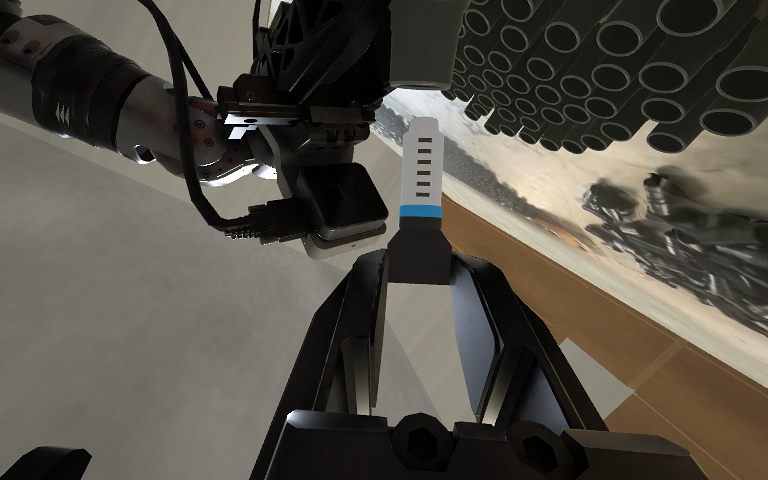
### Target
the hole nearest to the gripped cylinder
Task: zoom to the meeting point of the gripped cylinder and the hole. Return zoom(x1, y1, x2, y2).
zoom(330, 70, 580, 320)
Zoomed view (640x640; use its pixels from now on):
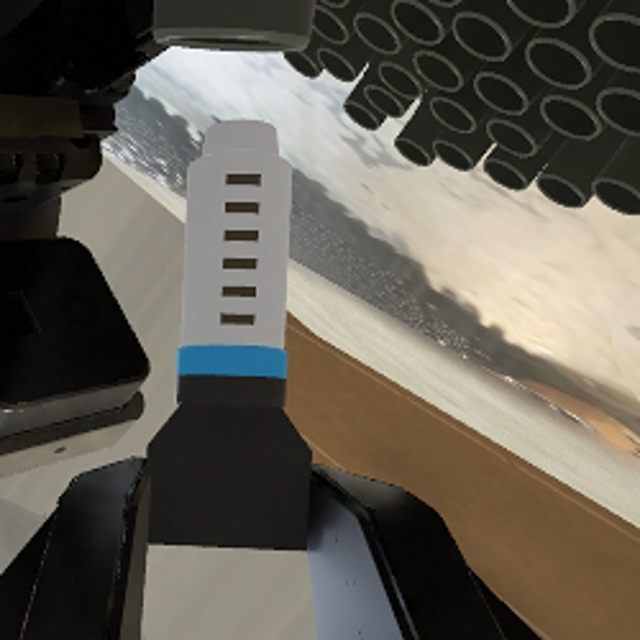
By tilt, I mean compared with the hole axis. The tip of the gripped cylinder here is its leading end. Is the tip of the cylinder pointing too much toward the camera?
No
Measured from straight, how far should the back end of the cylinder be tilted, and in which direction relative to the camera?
21°, away from the camera
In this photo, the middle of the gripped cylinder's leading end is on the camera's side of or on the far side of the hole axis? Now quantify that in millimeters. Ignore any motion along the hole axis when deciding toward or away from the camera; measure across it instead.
Can't tell exactly from this view: probably between 3.0 mm to the camera's side and 11.0 mm to the far side. I'd look again from closer, or from another side.
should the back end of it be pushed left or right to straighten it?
left
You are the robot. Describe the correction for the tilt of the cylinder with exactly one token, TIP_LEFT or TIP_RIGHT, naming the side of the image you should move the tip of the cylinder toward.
TIP_RIGHT
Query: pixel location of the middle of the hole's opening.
(229,44)
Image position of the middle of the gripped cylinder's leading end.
(241,133)
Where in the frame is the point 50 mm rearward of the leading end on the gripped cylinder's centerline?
(226,489)
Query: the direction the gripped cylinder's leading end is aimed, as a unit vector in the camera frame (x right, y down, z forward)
[0.04, -1.00, -0.05]
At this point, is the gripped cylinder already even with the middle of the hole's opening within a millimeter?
no
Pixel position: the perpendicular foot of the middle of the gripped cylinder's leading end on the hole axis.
(221,132)
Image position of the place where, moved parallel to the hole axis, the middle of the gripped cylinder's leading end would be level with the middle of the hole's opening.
(250,44)
